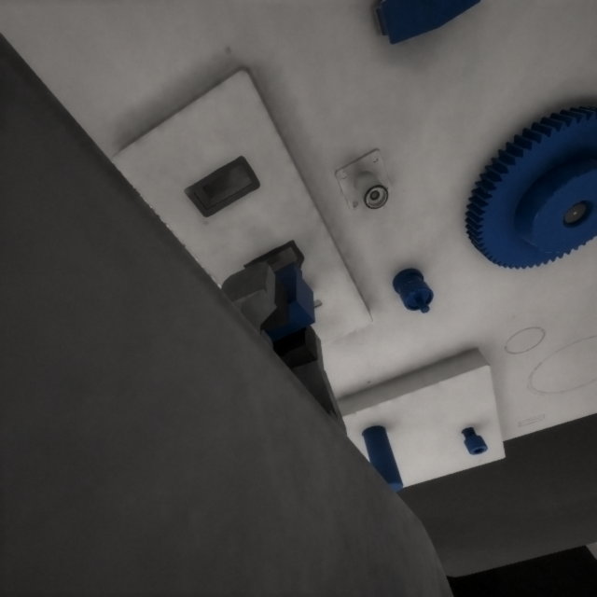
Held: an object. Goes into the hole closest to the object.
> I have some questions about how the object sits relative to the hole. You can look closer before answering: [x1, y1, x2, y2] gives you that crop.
[230, 210, 330, 310]
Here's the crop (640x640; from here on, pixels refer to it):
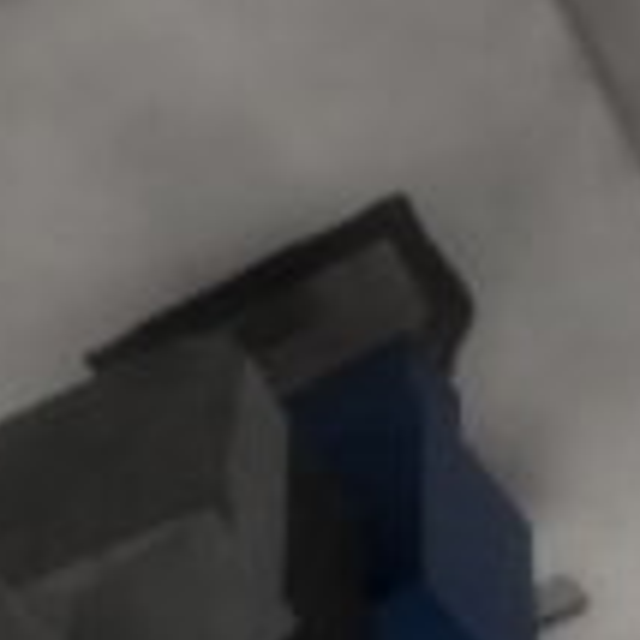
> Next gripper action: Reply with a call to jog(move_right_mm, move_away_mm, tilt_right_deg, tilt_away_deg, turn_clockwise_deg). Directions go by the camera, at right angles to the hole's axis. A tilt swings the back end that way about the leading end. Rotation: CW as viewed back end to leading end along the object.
jog(-1.8, -2.7, 5, -1, 0)
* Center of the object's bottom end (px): (332, 433)
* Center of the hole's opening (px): (296, 358)
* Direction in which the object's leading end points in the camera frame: [-0.02, -0.65, 0.76]
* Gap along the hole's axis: 5 mm
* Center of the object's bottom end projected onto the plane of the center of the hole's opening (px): (327, 391)
